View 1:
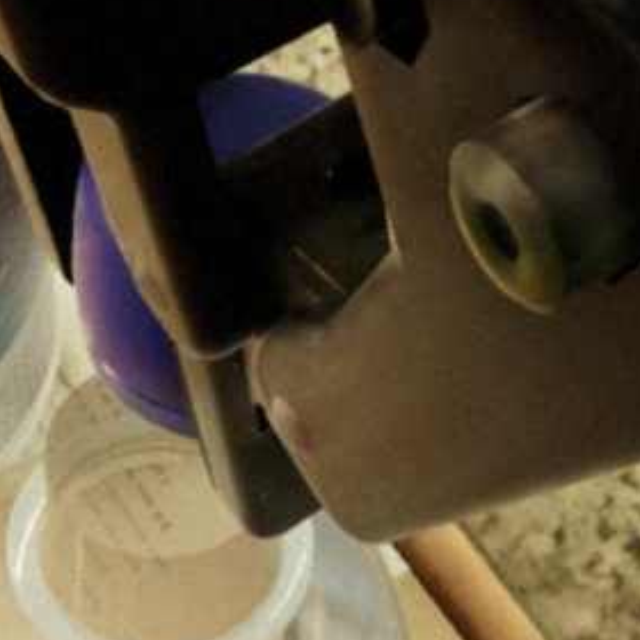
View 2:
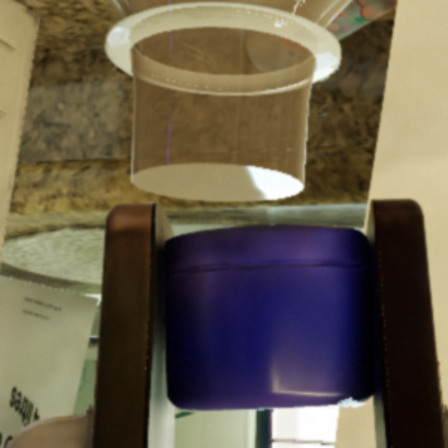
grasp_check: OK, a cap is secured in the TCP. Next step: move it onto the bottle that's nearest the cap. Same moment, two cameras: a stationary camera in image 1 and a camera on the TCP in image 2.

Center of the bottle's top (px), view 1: (162, 453)
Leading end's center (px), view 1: (233, 330)
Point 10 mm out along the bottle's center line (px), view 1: (162, 396)
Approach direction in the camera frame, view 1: [-0.09, 0.49, 0.87]
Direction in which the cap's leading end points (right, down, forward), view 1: [-0.08, 0.55, 0.83]
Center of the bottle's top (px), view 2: (216, 185)
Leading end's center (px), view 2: (264, 239)
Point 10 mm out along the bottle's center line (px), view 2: (213, 261)
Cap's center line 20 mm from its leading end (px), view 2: (271, 391)
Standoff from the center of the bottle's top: 5.1 mm
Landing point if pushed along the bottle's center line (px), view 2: (265, 204)
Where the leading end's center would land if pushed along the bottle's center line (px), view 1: (231, 359)

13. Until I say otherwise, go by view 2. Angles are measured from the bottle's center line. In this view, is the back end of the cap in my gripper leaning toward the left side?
No

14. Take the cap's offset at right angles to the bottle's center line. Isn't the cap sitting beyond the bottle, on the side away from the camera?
Yes

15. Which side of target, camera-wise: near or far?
Far.

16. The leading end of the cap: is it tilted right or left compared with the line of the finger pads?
Left

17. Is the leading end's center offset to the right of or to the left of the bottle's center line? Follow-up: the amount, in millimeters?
Right, 6.9 mm

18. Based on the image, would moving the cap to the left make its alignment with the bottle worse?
No

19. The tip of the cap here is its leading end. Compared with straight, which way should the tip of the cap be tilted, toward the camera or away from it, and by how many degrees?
Away from the camera, 2°

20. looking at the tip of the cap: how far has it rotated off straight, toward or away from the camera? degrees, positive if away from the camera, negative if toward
-2°

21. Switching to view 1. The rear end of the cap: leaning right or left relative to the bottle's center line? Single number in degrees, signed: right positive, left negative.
-1

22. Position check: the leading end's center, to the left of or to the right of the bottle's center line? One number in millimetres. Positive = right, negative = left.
6.6

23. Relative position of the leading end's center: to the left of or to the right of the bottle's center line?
Right

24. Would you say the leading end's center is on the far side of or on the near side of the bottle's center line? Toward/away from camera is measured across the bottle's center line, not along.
Far side
